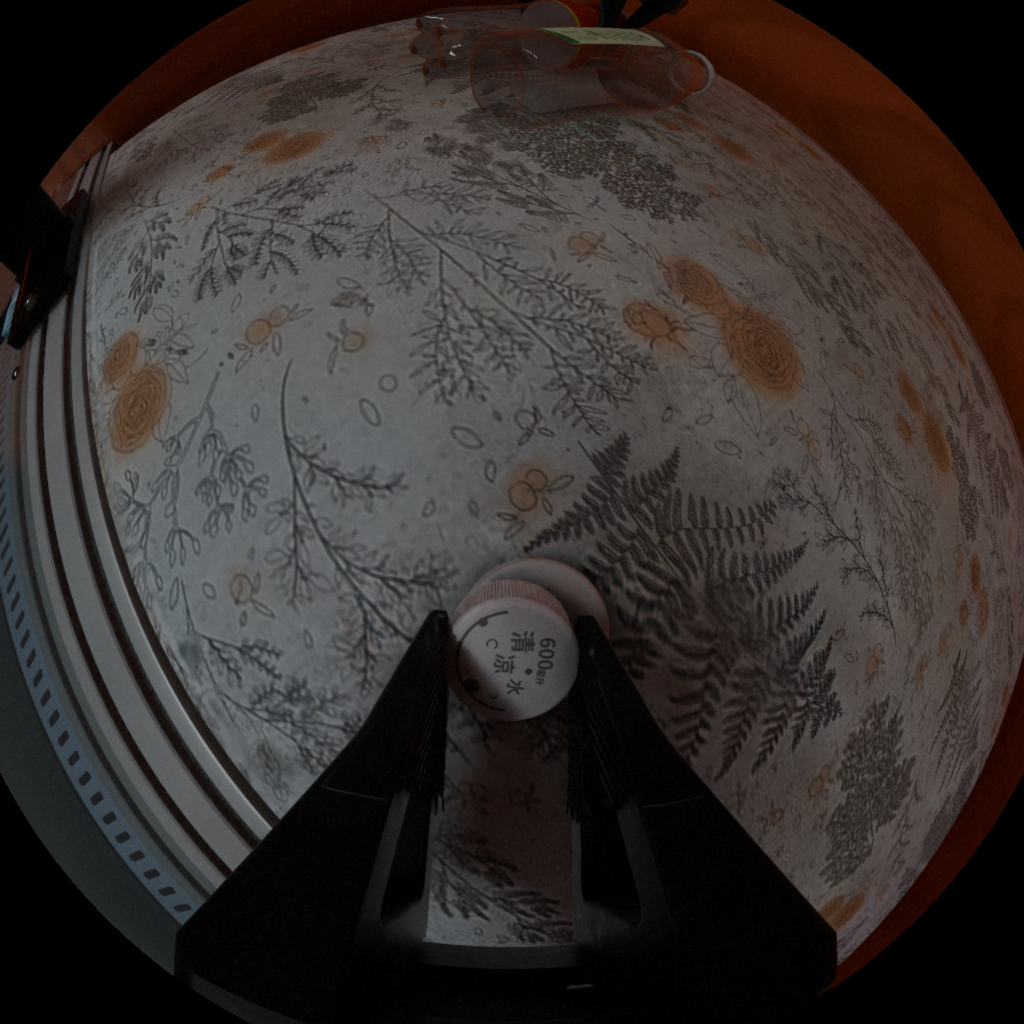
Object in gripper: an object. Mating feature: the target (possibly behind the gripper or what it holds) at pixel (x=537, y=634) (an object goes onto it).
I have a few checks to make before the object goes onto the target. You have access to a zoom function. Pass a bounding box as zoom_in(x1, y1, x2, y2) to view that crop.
zoom_in(260, 410, 650, 800)
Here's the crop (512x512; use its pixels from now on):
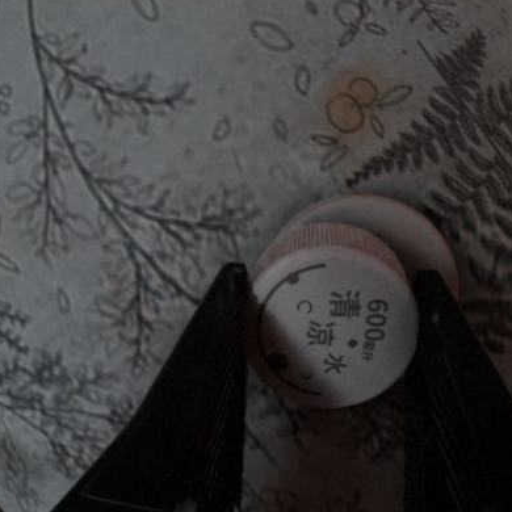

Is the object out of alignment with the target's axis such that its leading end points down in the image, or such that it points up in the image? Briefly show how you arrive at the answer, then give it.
Leading end at x=328, y=300
10 mm back along its center line: x=329, y=320
If it were straight, that would be at x=333, y=310
The difference has a component of 10.9 px down in the image
At about 5.99 px/mm, that's 10.9 / 5.99 = 1.8 mm
Its rear end leans asin(1.8 / 10) = 10° that way, so its leading end points up in the image
Answer: up

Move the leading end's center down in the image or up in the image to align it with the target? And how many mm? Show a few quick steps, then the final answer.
Leading end at x=328, y=300, target at x=364, y=294
Gap along the axis ≈ 3.9 mm
Pushed straight on, it lands at x=326, y=297
Its miss has a component of 2.2 px down in the image
Scale that way ≈ 5.19 px/mm
Offset = 2.2 / 5.19 = 0.4 mm
Answer: 0.4 mm up

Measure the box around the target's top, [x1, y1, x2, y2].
[263, 194, 459, 389]

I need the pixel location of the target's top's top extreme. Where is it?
x=364, y=193

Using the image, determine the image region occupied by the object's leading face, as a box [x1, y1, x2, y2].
[247, 222, 408, 371]

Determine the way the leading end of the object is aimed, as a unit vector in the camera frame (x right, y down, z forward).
[-0.02, -0.02, 1.00]
